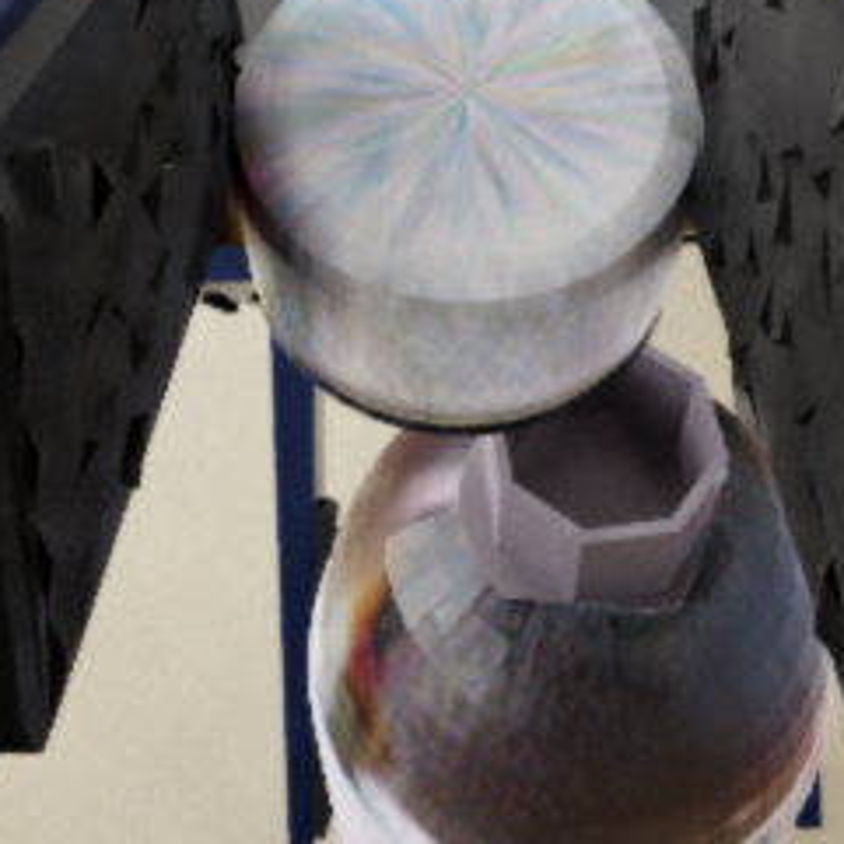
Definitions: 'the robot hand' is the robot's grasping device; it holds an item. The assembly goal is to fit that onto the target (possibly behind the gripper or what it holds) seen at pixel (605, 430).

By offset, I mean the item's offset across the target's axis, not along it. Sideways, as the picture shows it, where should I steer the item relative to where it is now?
Further right
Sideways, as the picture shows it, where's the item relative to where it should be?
Too far left
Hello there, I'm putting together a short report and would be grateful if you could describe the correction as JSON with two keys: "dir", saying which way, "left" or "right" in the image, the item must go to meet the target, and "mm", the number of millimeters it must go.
{"dir": "right", "mm": 15}
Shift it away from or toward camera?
Away
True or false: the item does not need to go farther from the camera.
False
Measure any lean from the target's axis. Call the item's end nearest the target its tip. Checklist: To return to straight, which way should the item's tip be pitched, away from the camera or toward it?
The tip should be pitched 6.2° toward the camera.
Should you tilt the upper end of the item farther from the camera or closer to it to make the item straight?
farther
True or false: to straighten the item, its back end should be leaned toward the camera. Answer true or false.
false
